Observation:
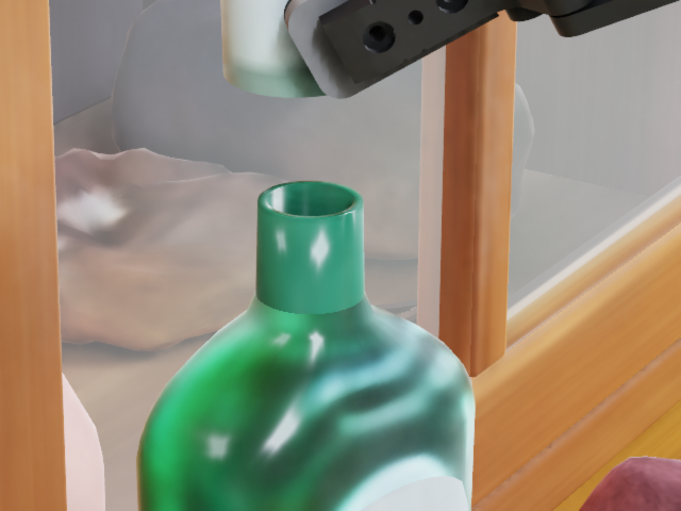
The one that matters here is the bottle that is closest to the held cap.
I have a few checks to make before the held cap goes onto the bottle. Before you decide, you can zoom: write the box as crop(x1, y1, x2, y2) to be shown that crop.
crop(160, 0, 410, 250)
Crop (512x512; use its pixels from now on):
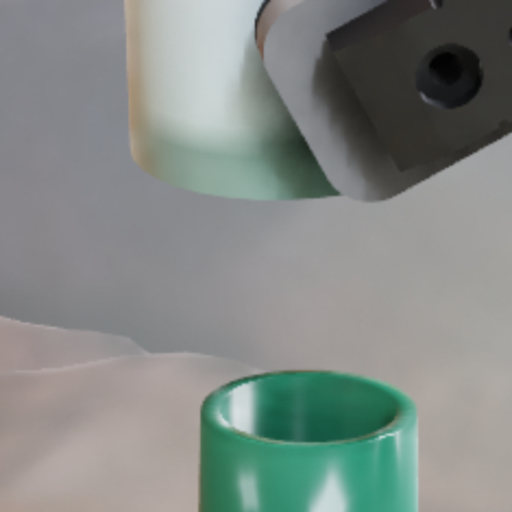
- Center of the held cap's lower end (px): (286, 144)
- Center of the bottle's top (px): (308, 409)
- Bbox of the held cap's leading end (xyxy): [131, 91, 441, 200]
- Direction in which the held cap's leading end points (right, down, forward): [0.02, 0.91, 0.41]
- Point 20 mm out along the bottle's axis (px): (309, 223)
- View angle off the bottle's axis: 68°
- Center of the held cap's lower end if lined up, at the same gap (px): (309, 144)
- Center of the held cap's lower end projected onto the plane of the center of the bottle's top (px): (285, 409)
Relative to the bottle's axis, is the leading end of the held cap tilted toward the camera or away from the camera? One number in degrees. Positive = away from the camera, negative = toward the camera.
+1
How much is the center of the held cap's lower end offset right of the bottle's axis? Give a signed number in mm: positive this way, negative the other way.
-2.4
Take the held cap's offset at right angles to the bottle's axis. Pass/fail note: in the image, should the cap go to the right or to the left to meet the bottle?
To the right
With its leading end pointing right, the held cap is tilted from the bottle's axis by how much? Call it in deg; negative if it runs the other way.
+1
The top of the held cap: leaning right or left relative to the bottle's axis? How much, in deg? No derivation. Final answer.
1° left
